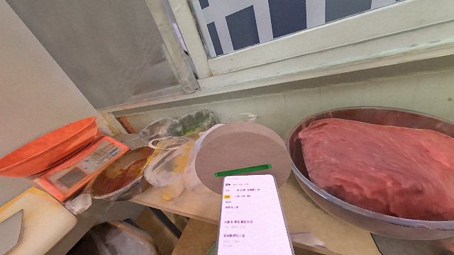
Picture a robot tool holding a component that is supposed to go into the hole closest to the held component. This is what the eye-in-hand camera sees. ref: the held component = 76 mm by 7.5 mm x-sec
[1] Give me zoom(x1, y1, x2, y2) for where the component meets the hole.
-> zoom(200, 135, 320, 255)
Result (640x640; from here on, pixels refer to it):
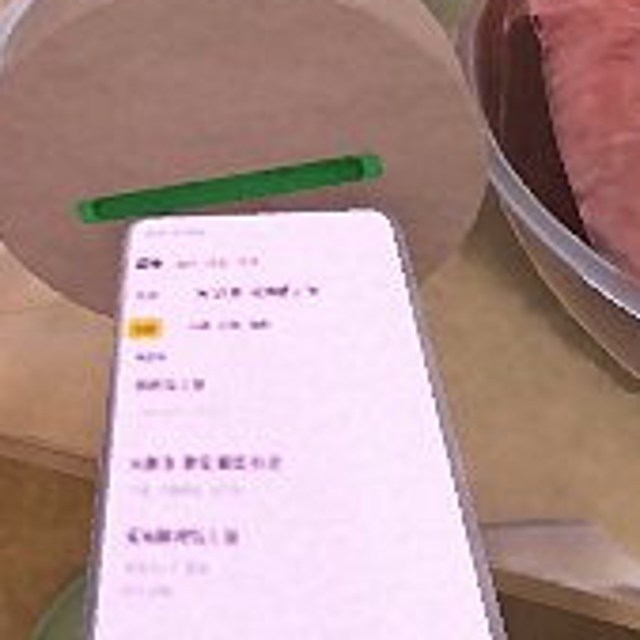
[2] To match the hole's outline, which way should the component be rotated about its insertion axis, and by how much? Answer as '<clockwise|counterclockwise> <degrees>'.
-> counterclockwise 10
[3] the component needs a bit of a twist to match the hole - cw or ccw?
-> ccw
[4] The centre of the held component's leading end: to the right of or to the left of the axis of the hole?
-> right
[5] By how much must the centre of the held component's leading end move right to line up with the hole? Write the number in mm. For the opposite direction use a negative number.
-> -9.4
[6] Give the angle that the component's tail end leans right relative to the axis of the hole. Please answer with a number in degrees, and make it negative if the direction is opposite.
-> 0
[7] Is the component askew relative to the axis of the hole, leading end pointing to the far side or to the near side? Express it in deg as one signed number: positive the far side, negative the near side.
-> 1
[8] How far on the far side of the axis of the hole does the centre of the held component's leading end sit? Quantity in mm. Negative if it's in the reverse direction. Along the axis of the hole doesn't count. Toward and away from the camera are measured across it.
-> 8.2
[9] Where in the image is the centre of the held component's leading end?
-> [258, 216]
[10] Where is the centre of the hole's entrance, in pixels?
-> [223, 189]
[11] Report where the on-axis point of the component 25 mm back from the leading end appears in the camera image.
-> [263, 291]
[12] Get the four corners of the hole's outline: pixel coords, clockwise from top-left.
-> [88, 200], [360, 155], [365, 178], [99, 221]
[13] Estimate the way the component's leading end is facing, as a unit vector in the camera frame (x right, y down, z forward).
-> [0.06, -0.52, 0.85]
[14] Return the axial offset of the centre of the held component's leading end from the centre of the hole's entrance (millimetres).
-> 2.5
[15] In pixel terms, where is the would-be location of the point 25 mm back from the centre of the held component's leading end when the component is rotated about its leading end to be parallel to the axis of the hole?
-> [263, 293]
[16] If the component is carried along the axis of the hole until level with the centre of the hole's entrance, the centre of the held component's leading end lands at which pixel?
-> [258, 209]
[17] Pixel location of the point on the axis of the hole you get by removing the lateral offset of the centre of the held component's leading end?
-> [223, 196]
